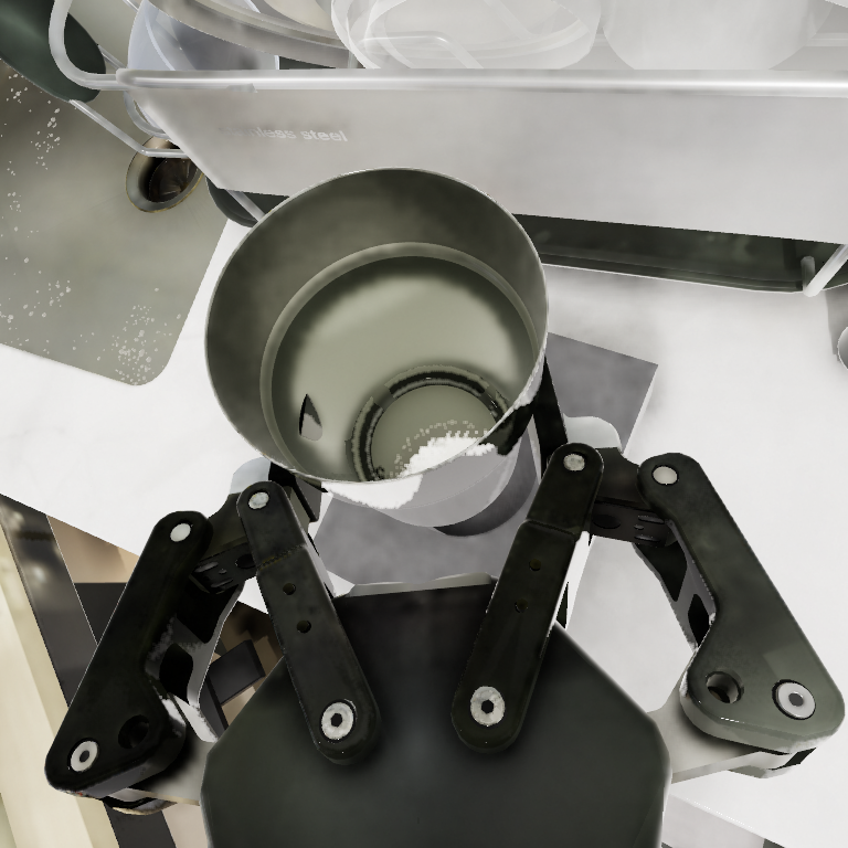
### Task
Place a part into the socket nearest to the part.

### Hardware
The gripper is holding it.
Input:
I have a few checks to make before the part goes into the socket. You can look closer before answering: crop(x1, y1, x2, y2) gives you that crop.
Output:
crop(180, 270, 660, 750)
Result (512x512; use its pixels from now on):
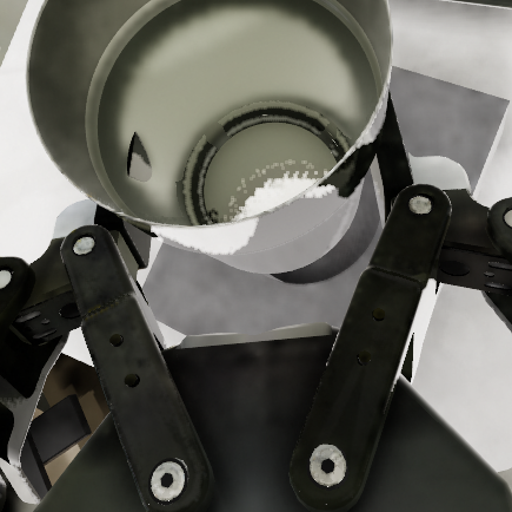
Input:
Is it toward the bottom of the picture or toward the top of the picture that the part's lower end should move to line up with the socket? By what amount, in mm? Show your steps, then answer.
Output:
Leading end at (272, 187), socket at (300, 202)
Gap along the axis ≈ 29.8 mm
Pushed straight in, it lands at (293, 204)
Its miss has a component of 2.2 px toward the bottom of the picture
Scale that way ≈ 2.66 px/mm
Offset = 2.2 / 2.66 = 0.8 mm
So: up, 0.8 mm
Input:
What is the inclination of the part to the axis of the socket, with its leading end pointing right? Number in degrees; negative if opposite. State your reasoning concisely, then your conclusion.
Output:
Leading end at (272, 187)
50 mm back along its center line: (245, 134)
If it were straight, that would be at (218, 146)
The difference has a component of 26.2 px right
At about 3.74 px/mm, that's 26.2 / 3.74 = 7.0 mm
Its rear end leans asin(7.0 / 50) = 8° that way, so its leading end points left
So: -8
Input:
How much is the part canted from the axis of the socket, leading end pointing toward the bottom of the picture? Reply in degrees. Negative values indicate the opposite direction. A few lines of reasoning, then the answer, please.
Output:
Leading end at (272, 187)
50 mm back along its center line: (245, 134)
If it were straight, that would be at (218, 146)
The difference has a component of 10.7 px toward the top of the picture
At about 3.79 px/mm, that's 10.7 / 3.79 = 2.8 mm
Its rear end leans asin(2.8 / 50) = 3° that way, so its leading end points toward the bottom of the picture
So: 3
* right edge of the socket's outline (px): (381, 197)
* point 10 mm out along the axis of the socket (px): (294, 196)
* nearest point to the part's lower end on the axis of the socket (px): (279, 184)
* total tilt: 9°
